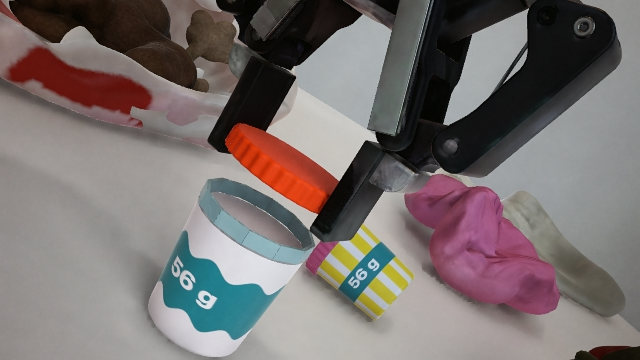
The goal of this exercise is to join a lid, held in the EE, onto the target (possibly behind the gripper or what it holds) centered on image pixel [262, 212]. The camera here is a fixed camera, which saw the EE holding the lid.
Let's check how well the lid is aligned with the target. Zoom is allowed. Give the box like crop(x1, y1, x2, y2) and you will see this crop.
crop(130, 20, 400, 290)
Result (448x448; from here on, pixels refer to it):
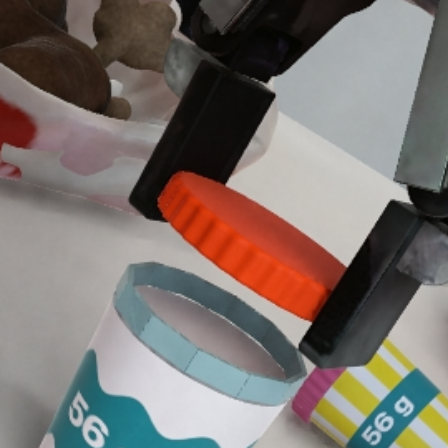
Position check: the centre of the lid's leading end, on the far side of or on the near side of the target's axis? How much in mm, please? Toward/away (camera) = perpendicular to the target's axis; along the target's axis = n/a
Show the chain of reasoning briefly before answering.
Leading end at (257, 264), target at (219, 319)
Gap along the axis ≈ 14.1 mm
Pushed straight on, it lands at (225, 316)
Its miss has a component of 5.8 px to the far side
Scale that way ≈ 1.38 px/mm
Offset = 5.8 / 1.38 = 4.2 mm
Answer: 4.2 mm to the far side
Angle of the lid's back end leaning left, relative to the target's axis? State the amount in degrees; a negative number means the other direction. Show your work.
Leading end at (257, 264)
10 mm back along its center line: (282, 227)
If it were straight, that would be at (281, 226)
The difference has a component of 1.4 px right
At about 4.58 px/mm, that's 1.4 / 4.58 = 0.3 mm
Its back end leans asin(0.3 / 10) = 2° that way, so its leading end points left
Answer: -2
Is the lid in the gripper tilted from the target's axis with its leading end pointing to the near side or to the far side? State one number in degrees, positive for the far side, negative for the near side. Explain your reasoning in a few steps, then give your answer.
If it were straight, the lid would be seen about 76° from end-on
It's seen about 79° from end-on
Its back end leans 79 - 76 = 3° to the far side, so its leading end points to the near side
Answer: -3
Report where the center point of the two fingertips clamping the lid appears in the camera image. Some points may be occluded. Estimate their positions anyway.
(234, 293)
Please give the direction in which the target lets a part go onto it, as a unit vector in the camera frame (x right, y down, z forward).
[-0.52, 0.82, 0.21]
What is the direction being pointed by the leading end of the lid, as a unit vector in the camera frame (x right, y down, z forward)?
[-0.55, 0.82, 0.17]
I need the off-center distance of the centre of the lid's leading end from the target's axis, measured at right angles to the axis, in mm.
4.3
